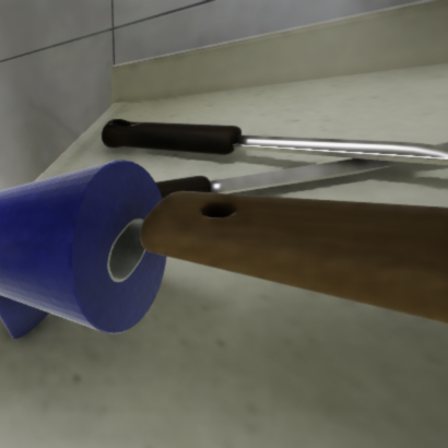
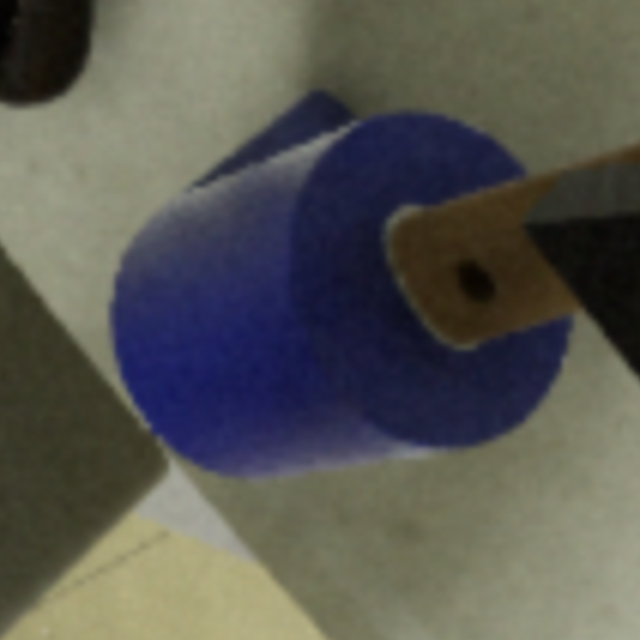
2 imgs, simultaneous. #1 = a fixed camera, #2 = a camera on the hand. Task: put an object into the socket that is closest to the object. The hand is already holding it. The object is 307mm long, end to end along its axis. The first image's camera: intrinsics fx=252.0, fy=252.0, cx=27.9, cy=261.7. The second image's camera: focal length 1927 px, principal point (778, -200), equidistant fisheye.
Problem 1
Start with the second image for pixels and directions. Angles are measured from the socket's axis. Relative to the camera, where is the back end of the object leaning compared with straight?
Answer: Away from the camera
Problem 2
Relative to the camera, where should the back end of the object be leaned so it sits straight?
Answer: Toward the camera
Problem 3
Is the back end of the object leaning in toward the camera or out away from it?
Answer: away
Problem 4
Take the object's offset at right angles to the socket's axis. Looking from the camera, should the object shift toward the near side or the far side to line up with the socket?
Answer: Far side
